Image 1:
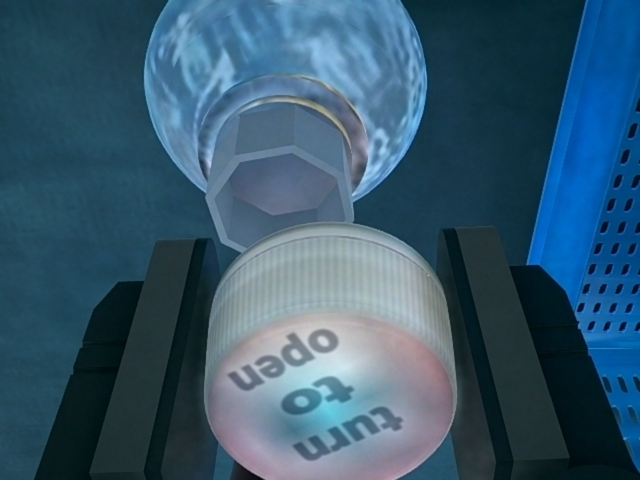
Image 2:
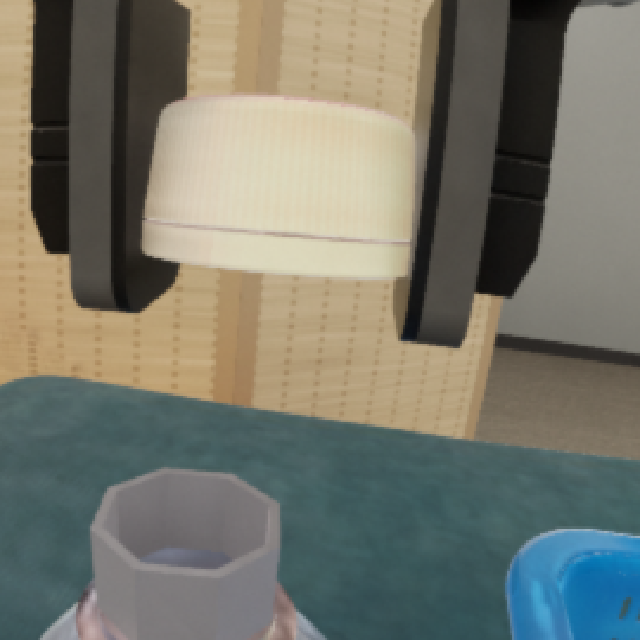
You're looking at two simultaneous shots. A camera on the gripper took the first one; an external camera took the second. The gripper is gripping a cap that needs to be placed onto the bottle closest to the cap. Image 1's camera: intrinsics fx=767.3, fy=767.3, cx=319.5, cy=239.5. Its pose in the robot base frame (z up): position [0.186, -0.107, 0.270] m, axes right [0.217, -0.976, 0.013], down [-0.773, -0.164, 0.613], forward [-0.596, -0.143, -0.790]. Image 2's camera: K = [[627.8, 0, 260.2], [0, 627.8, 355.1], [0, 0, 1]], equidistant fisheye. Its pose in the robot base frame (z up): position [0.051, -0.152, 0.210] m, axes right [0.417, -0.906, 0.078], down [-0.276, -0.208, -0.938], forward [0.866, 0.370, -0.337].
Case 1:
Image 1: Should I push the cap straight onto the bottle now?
Not yet. Swing the cap's tail end 6° away from the viewer, pivoting on its leading end. Shift the cap 0.007 m to the left and 0.006 m away from the viewer. Then slide it straight on.
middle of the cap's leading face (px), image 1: (329, 321)
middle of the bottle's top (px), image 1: (280, 209)
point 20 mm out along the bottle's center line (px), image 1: (276, 286)
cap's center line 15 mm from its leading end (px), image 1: (330, 401)
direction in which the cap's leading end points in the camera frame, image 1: [0.01, -0.53, 0.85]
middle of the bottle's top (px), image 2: (188, 516)
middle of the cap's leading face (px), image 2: (276, 259)
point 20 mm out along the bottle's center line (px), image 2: (193, 373)
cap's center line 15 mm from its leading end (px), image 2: (287, 130)
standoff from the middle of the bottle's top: 0.033 m
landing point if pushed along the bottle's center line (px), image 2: (254, 504)
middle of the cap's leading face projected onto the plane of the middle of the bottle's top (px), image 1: (325, 181)
